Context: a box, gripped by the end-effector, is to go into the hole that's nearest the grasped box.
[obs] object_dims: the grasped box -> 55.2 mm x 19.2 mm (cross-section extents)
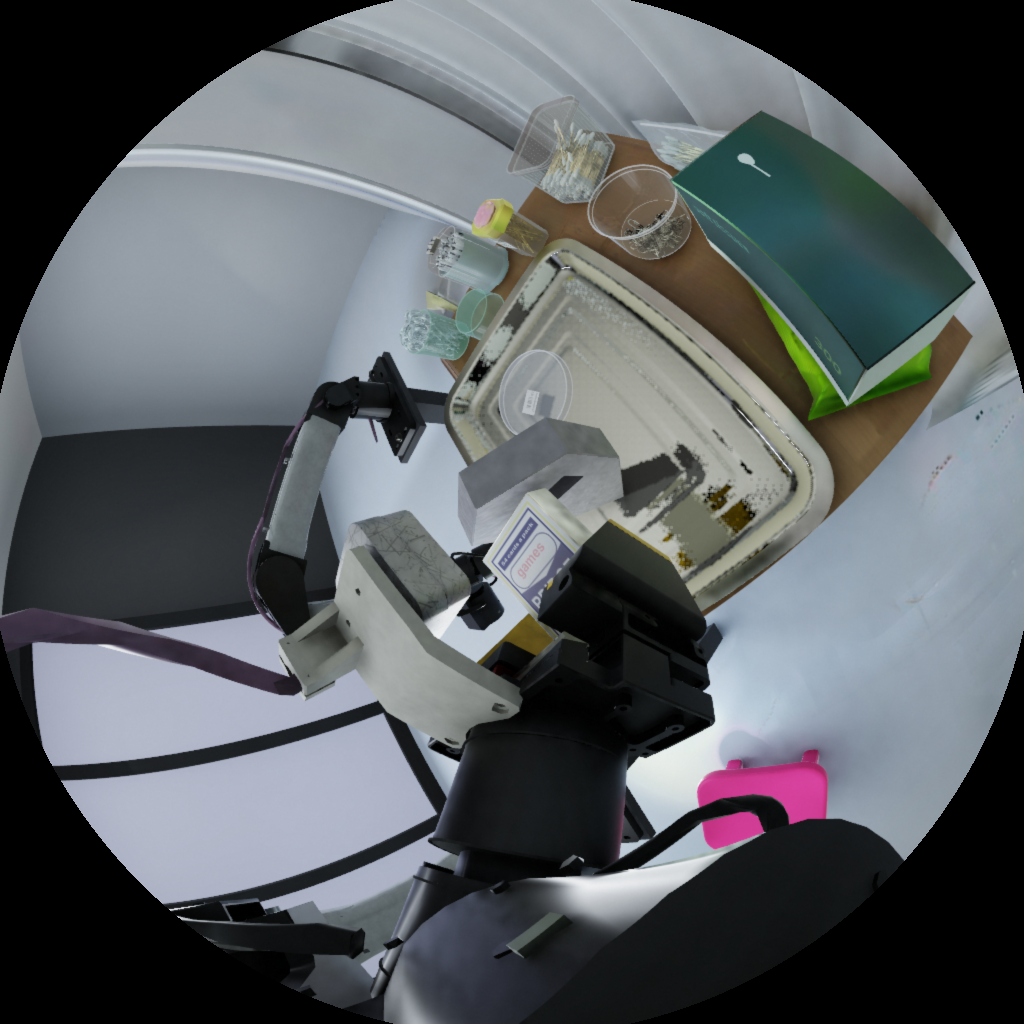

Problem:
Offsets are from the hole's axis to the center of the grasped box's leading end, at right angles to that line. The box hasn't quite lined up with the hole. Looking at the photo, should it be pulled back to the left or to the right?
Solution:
It should be pulled back to the right.

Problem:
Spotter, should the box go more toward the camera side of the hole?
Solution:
No

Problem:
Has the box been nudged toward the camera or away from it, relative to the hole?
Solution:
Toward it

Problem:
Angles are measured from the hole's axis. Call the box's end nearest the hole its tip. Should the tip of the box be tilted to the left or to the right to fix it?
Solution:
The tip should be tilted to the right.

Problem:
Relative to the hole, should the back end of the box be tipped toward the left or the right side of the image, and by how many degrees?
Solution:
Toward the left side, 16 degrees
